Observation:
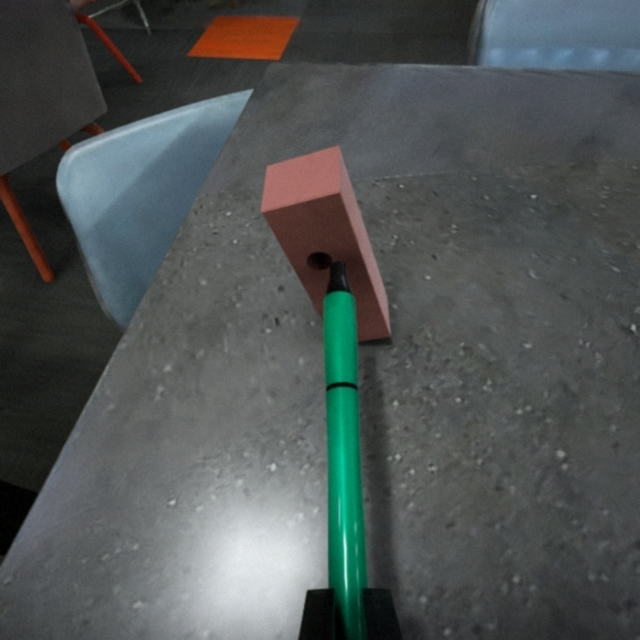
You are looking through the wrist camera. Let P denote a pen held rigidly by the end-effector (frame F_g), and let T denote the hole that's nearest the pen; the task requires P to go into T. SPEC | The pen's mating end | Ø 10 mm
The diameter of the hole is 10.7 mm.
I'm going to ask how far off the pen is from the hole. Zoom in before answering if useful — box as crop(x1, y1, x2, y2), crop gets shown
crop(260, 210, 410, 360)
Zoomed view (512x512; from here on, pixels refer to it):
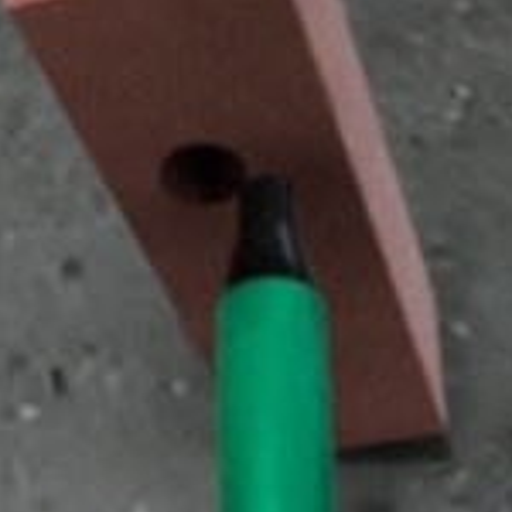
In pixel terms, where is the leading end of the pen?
(266, 188)
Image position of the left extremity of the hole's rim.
(158, 175)
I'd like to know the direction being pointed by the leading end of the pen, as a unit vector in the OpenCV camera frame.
[0.00, -0.83, 0.56]
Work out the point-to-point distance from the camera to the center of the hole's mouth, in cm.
17.4 cm
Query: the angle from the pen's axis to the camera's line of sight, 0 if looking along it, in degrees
48 degrees
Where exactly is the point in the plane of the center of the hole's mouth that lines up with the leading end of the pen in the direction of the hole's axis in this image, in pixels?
(266, 154)
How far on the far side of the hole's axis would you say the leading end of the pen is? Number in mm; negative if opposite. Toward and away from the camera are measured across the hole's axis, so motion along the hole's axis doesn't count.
-3
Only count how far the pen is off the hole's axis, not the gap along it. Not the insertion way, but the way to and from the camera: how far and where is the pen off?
3 mm too close to the camera
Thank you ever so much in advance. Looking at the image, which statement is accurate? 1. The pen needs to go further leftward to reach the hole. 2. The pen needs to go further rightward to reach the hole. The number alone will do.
1
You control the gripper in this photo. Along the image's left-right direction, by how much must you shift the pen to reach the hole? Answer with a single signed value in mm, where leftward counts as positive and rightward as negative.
+7 mm
